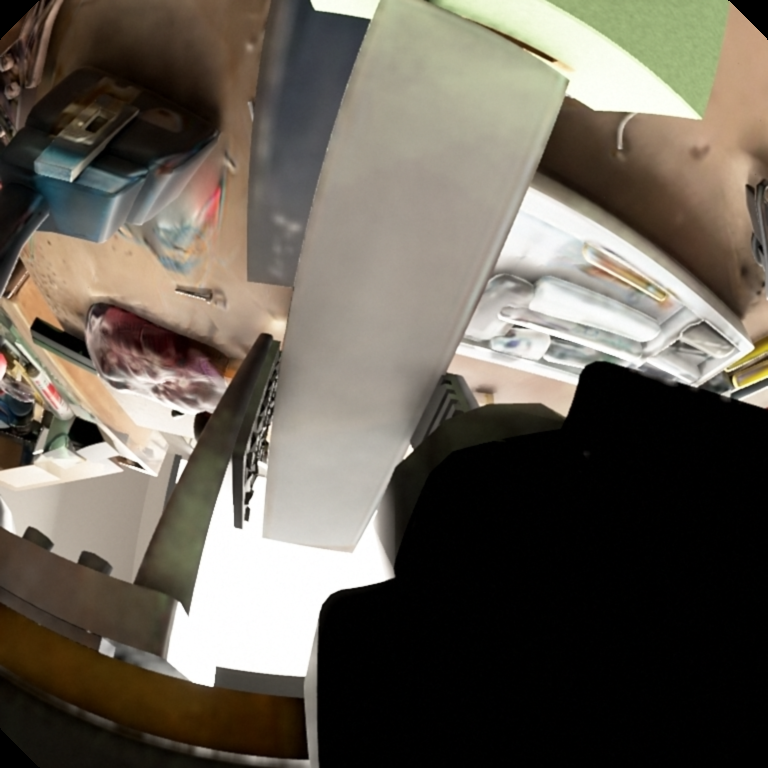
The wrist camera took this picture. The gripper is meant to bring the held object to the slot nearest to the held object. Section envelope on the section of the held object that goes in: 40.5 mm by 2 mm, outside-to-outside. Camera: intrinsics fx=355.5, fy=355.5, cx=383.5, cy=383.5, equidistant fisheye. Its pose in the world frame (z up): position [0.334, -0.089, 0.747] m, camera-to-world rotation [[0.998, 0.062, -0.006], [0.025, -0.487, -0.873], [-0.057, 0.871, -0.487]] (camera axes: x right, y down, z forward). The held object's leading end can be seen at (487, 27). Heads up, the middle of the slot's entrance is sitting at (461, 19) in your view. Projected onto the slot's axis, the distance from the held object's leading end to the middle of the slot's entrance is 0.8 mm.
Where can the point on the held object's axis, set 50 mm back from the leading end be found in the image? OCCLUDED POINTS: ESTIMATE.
(408, 250)
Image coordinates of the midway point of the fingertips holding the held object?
(355, 393)
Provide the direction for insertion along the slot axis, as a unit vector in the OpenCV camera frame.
[0.26, -0.76, -0.60]
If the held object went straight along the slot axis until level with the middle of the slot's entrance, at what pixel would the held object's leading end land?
(488, 24)
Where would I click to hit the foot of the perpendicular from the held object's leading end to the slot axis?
(460, 22)
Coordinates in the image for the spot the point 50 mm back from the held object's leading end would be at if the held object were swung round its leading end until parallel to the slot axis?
(413, 249)
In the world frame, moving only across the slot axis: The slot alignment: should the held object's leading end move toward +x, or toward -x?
-x
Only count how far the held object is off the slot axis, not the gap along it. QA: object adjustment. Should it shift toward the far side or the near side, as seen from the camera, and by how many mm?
Far side, 2 mm
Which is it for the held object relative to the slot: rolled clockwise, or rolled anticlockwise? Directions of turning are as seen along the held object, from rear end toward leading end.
Clockwise
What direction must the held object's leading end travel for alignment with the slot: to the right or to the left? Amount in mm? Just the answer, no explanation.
Left, 5 mm
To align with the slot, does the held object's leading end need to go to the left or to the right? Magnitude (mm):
Left, 5 mm
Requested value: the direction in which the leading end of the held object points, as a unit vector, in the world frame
[0.24, 0.88, -0.42]
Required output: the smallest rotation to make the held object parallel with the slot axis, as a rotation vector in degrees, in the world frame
[3, 0, 1]
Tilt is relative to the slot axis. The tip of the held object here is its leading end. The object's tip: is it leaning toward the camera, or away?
away
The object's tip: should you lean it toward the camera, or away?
toward
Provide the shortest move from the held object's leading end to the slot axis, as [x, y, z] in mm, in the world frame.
[-4.8, 0.0, -2.8]
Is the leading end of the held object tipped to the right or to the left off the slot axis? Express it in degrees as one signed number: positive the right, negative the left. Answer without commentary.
+1
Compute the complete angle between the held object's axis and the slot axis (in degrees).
3°
